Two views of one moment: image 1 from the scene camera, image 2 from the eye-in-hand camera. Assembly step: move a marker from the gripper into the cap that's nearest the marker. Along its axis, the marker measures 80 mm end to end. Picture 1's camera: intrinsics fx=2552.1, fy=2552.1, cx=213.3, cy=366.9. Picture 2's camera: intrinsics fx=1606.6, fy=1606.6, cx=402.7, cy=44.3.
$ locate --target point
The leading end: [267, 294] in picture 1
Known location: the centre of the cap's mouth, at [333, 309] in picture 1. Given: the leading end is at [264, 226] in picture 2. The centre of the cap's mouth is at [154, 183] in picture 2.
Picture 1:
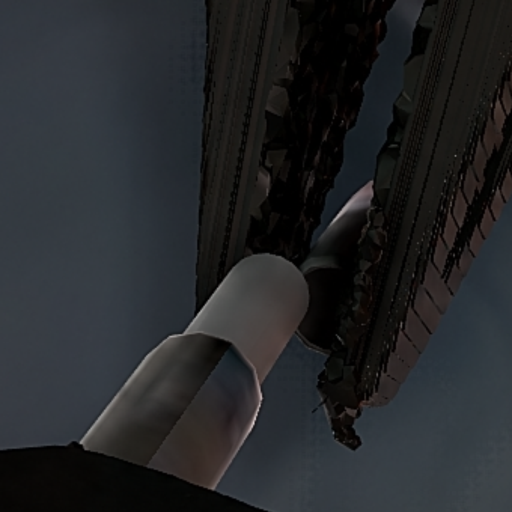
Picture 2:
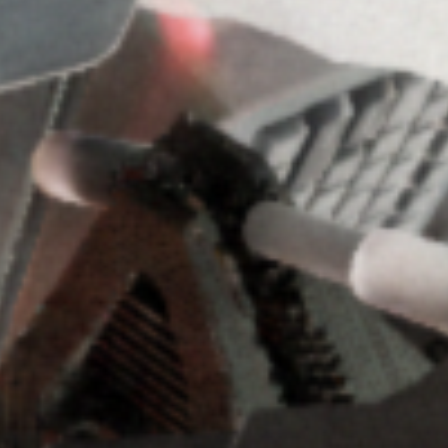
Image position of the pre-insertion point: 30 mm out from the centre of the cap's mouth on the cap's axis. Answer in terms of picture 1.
[244, 430]

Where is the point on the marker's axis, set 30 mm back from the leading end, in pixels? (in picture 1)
[184, 413]

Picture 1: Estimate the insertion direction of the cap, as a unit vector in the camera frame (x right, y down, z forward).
[0.30, -0.38, 0.87]

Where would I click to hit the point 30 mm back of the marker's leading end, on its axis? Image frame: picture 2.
[406, 275]

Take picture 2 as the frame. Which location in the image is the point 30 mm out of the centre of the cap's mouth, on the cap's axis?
[285, 210]

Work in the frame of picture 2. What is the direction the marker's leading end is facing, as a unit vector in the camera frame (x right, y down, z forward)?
[-0.69, -0.14, 0.71]

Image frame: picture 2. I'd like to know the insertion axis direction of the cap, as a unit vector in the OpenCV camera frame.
[-0.71, -0.06, 0.70]

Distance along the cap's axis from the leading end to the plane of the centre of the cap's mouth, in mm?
18 mm

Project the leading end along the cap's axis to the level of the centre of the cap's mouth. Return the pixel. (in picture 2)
[190, 209]

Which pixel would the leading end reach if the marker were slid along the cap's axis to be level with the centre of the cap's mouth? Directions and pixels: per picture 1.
[318, 230]

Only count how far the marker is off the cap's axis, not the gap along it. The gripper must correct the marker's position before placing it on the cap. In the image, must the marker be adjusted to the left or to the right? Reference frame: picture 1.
To the right

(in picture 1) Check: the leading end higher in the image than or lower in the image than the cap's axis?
Higher

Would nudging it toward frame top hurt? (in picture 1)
Yes

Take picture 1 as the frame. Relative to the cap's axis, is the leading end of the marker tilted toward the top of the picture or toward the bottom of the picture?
Down

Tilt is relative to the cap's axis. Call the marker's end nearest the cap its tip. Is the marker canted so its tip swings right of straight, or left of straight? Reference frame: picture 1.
Left
